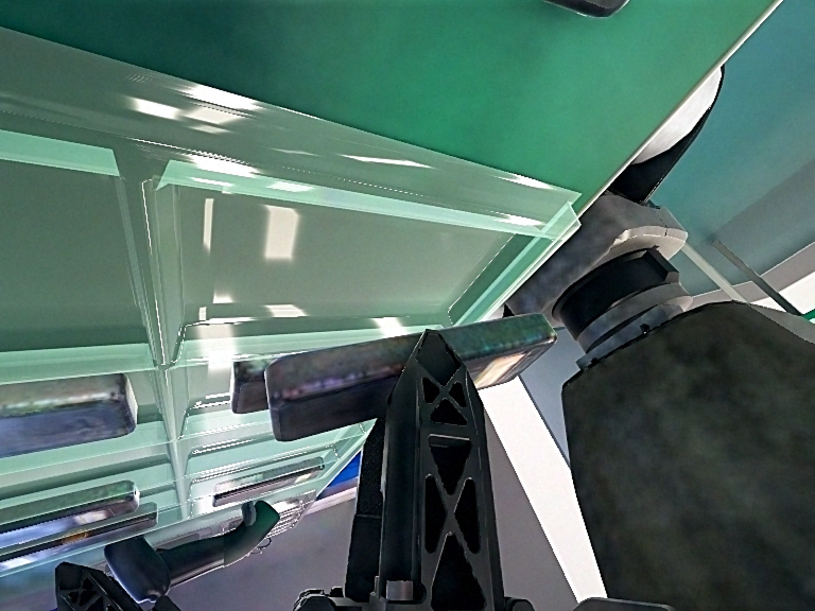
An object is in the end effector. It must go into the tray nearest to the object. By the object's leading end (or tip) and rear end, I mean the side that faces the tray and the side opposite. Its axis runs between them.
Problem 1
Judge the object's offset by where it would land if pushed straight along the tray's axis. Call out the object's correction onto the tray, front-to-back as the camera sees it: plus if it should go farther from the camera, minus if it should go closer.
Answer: -14 mm
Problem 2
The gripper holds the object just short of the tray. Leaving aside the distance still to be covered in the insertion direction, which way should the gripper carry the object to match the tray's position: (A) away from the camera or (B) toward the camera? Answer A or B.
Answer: B
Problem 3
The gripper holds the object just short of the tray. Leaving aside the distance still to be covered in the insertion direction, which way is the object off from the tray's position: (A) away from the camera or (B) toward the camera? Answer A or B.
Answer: A
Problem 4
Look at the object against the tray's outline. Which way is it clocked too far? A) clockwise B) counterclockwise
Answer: B
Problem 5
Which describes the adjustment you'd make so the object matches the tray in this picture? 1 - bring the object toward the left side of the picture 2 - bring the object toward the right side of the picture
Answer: 1
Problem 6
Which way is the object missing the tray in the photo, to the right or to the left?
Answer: It's missing it to the right.
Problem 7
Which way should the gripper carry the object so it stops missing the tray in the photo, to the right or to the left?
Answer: It should carry it to the left.
